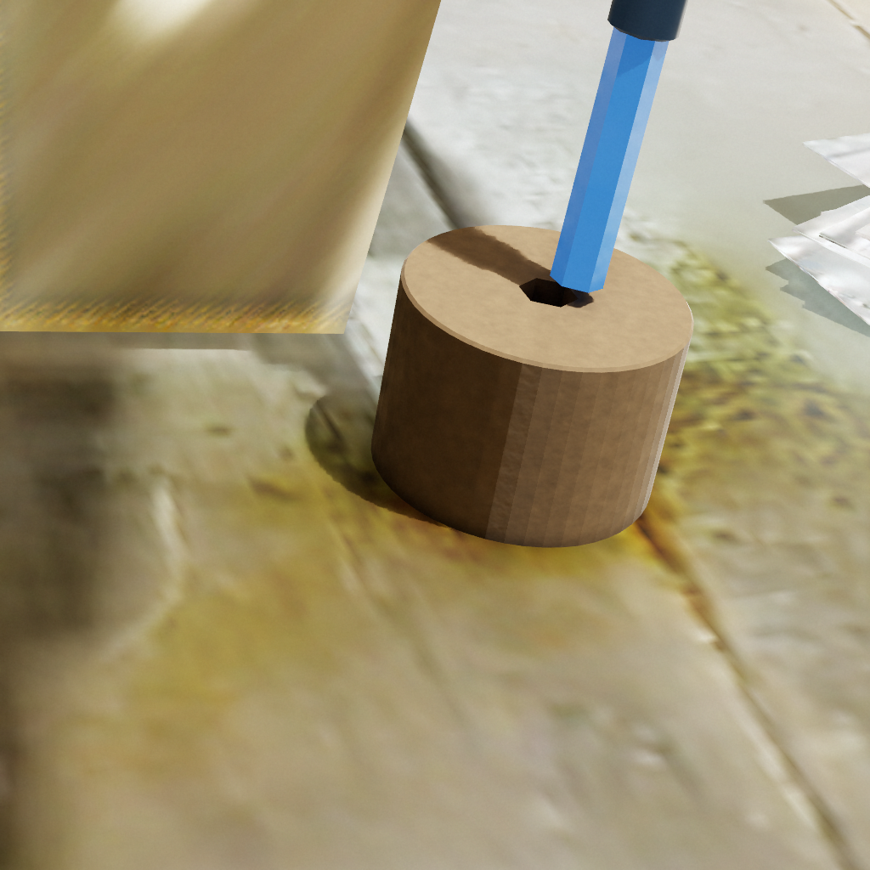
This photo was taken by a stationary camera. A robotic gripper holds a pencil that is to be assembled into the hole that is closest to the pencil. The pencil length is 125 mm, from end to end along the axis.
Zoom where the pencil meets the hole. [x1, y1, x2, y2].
[380, 70, 670, 360]
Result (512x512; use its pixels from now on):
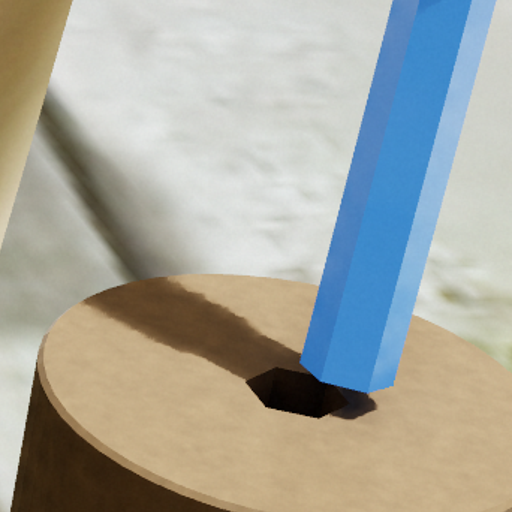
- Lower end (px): x=346, y=374
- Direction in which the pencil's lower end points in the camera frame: [-0.22, 0.89, 0.39]
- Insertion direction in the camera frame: [-0.16, 0.84, 0.52]
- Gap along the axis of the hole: 2.8 mm
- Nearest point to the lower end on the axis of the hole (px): x=302, y=367
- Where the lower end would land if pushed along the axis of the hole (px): x=340, y=399
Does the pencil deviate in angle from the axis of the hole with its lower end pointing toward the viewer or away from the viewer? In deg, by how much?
Toward, 8.0 degrees
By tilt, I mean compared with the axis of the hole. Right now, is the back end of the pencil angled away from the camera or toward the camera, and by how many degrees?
Away from the camera, 8.0 degrees
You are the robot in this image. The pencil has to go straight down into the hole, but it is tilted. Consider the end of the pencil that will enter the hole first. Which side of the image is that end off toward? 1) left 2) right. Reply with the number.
1
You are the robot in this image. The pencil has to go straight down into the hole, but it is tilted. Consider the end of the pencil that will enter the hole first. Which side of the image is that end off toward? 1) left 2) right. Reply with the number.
1
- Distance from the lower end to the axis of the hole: 4.3 mm
